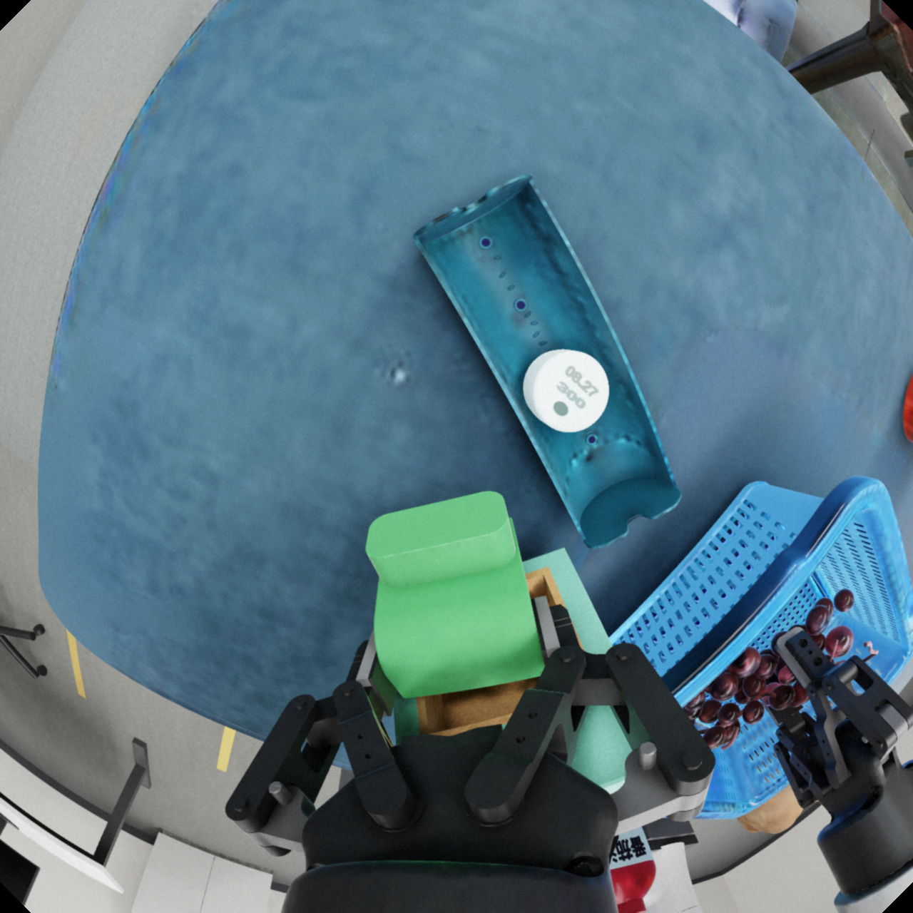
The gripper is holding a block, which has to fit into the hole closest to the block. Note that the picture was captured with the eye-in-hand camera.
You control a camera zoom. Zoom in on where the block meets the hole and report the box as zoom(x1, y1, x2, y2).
zoom(330, 430, 730, 830)
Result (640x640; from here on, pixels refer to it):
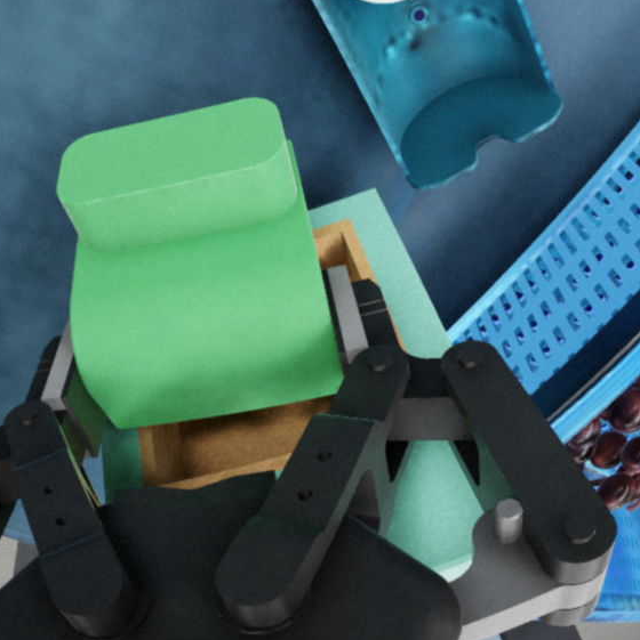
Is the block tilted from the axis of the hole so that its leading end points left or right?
Left
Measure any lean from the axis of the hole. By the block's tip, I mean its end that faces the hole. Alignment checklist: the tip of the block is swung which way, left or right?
left
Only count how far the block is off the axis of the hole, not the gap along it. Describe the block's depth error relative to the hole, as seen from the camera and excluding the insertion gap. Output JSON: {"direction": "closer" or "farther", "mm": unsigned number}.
{"direction": "farther", "mm": 14.1}
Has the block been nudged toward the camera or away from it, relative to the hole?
Away from it
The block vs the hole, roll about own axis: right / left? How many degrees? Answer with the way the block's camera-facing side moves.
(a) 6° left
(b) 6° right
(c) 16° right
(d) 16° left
a
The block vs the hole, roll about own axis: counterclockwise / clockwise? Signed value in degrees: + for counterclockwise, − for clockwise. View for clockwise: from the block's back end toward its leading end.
-6
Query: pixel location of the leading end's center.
(221, 321)
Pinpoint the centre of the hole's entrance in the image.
(260, 350)
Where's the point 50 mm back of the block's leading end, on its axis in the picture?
(174, 208)
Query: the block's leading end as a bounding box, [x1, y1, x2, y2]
[116, 223, 346, 429]
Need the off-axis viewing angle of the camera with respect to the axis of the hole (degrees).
34°
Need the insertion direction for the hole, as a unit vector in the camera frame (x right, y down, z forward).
[0.28, 0.81, 0.51]
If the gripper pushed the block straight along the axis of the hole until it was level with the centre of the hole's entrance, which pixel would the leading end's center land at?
(222, 324)
